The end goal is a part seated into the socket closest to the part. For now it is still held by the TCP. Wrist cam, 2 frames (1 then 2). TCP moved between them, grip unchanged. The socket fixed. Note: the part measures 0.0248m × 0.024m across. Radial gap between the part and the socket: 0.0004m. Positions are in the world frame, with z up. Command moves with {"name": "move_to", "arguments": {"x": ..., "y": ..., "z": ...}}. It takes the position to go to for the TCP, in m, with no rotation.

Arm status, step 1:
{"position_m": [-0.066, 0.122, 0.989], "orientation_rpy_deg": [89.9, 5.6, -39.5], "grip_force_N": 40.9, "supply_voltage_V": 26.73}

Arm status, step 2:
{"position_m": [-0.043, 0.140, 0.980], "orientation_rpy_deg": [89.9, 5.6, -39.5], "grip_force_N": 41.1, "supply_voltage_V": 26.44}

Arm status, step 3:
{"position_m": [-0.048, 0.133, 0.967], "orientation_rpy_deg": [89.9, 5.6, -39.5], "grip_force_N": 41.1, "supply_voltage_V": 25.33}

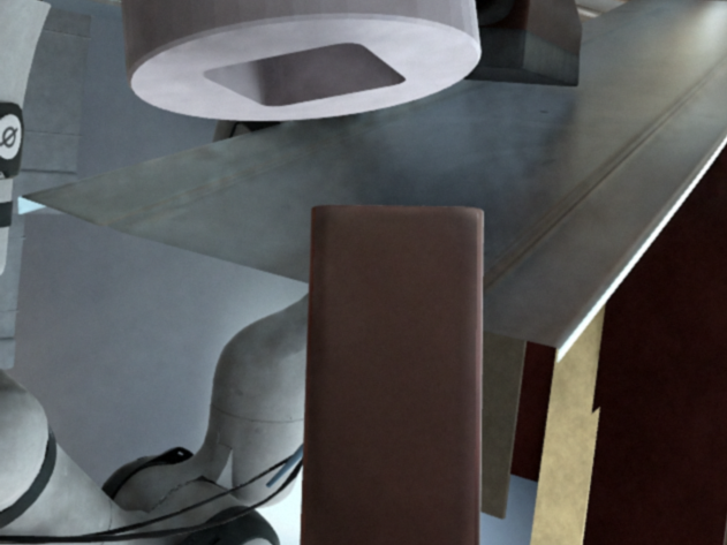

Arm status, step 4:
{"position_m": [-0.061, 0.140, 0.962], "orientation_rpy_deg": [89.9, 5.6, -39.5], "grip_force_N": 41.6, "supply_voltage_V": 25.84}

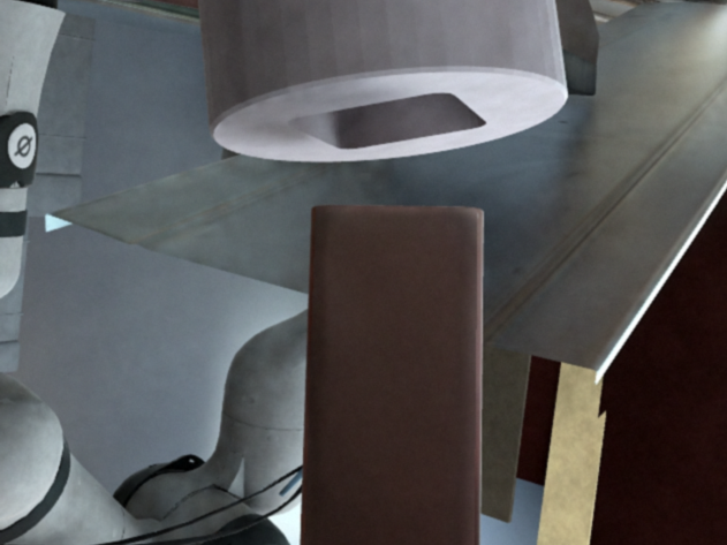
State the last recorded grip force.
41.6 N

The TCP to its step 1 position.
{"name": "move_to", "arguments": {"x": -0.066, "y": 0.122, "z": 0.989}}
